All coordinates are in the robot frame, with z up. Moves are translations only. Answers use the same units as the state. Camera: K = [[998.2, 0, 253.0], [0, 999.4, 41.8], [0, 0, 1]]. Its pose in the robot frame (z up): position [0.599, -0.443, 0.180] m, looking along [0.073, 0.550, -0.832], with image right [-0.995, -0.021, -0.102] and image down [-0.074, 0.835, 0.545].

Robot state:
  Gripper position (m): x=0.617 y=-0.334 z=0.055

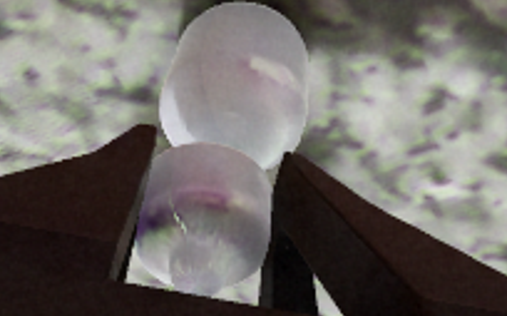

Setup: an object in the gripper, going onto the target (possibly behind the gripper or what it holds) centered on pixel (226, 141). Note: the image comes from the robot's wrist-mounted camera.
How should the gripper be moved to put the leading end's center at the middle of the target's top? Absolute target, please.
x=0.616 y=-0.327 z=0.033

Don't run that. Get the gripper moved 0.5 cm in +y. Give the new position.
x=0.617 y=-0.329 z=0.055
